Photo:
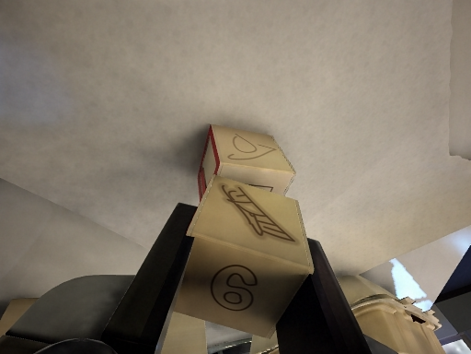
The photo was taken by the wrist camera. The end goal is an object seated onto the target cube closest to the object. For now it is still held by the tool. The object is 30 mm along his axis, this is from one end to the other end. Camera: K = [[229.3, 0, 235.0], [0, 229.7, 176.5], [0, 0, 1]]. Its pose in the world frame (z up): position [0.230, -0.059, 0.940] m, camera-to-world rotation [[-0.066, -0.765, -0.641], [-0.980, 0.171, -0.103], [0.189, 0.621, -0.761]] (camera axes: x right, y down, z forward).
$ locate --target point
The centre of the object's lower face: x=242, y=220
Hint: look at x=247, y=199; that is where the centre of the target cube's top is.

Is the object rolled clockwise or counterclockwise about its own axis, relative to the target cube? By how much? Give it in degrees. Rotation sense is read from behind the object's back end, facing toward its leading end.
0°
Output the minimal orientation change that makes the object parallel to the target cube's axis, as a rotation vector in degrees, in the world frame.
[16, -14, 0]
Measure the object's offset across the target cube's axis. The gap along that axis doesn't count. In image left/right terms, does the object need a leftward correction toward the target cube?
No
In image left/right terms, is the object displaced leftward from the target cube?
Yes
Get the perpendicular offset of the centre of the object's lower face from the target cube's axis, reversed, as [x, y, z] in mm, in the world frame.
[2.1, -3.7, 0.0]
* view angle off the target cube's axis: 47°
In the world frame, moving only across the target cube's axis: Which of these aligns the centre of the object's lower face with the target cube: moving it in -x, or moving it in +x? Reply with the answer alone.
+x
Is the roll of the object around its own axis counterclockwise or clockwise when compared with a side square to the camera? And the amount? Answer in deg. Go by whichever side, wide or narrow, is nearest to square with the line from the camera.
11° clockwise
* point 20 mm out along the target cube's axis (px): x=261, y=242
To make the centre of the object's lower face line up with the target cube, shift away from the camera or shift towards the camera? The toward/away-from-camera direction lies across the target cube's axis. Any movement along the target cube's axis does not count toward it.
towards
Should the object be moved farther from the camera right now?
No
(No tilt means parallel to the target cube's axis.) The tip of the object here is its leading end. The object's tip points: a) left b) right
b
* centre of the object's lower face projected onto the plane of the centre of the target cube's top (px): x=238, y=204
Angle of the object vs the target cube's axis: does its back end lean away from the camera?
no
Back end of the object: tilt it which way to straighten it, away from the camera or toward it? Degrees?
Away from the camera, 17°
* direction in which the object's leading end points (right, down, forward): [0.11, -0.45, 0.89]
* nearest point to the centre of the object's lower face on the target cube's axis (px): x=252, y=214
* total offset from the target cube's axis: 4 mm
